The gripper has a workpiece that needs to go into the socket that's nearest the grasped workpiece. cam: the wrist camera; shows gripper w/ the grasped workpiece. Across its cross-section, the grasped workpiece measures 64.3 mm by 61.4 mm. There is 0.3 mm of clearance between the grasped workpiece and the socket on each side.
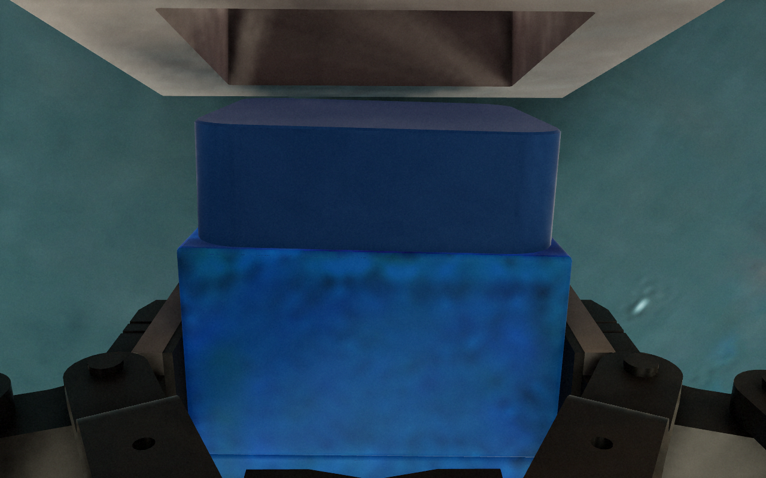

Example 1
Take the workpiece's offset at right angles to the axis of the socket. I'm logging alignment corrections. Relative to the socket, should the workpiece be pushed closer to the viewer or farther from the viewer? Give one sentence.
It should be pushed closer to the viewer.
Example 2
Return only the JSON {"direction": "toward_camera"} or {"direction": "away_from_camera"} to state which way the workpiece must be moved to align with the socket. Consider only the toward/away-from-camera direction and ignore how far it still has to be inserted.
{"direction": "toward_camera"}
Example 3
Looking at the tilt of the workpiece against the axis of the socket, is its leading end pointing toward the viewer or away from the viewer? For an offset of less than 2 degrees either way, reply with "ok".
Toward
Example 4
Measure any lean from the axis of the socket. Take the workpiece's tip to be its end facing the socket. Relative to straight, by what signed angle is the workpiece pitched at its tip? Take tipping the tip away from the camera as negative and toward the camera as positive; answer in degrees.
+13°
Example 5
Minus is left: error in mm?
0.8 mm
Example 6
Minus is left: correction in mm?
-0.8 mm
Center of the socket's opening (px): (373, 56)
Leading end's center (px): (377, 110)
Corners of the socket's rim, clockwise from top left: (153, 7), (597, 11), (511, 86), (228, 85)
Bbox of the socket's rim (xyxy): [153, 7, 597, 86]
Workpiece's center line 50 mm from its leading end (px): (374, 348)
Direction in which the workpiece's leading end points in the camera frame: [0.02, -0.97, -0.25]
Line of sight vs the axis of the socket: 78 degrees
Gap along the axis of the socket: 9.4 mm
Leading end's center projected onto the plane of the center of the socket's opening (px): (377, 61)
